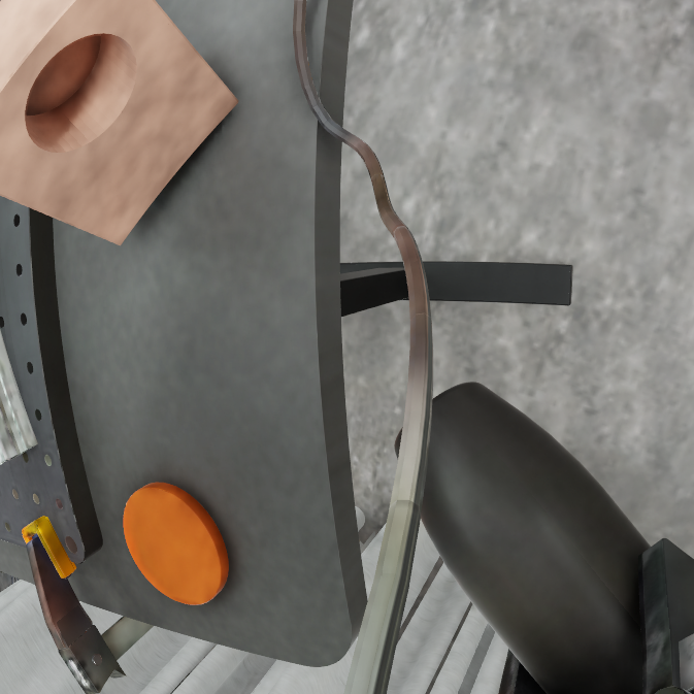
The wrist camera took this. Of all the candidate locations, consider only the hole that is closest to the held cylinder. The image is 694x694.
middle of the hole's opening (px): x=82, y=94
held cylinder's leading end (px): x=435, y=413
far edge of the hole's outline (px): x=112, y=123
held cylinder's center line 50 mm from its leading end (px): x=569, y=587
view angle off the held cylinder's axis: 73.6 degrees
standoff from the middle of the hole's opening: 153 mm
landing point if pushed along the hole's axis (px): x=87, y=91
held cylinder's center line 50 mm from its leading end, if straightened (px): x=597, y=551
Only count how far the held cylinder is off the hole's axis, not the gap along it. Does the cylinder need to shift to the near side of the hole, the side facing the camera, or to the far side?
near
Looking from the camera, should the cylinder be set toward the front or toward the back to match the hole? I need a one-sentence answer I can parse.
It should be set toward the front.
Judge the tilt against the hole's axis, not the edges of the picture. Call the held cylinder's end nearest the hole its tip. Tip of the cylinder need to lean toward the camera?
Yes
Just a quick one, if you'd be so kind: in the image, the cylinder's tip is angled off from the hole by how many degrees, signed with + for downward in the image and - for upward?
-11.7°
